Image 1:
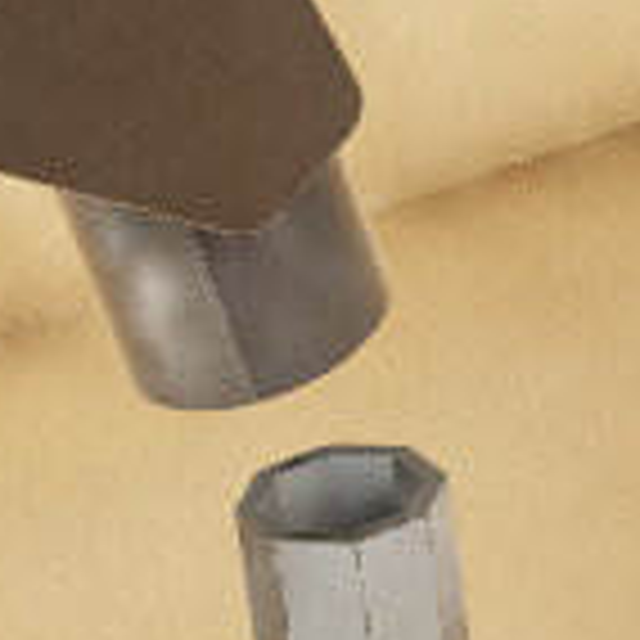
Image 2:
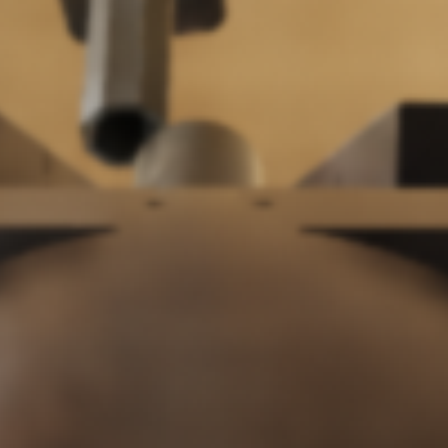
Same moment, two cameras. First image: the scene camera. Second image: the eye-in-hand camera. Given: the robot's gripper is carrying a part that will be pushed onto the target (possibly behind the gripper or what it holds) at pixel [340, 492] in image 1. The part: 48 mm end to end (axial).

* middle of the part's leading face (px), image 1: [257, 325]
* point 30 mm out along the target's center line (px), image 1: [276, 40]
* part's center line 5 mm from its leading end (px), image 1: [231, 259]
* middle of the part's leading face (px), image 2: [197, 174]
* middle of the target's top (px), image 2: [125, 136]
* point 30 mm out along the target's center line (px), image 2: [117, 304]
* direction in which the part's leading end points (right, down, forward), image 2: [-0.02, -0.56, 0.83]
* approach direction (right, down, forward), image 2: [-0.03, -0.72, 0.69]
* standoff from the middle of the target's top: 7.2 mm
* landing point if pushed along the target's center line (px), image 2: [197, 137]
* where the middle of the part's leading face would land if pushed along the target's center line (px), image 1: [272, 429]

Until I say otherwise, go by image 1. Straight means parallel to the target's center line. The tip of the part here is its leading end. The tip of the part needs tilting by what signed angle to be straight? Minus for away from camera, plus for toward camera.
+5°

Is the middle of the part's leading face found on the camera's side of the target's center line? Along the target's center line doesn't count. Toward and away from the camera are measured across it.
no

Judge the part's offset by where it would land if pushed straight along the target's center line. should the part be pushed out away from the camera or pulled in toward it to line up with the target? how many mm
pulled in toward the camera, 9.3 mm

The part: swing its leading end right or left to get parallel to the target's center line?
left

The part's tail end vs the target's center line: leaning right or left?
left

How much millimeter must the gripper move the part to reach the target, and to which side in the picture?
3.6 mm to the right

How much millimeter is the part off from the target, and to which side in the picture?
3.6 mm to the left

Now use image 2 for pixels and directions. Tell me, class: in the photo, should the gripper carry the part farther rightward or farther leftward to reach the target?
It should carry it farther leftward.
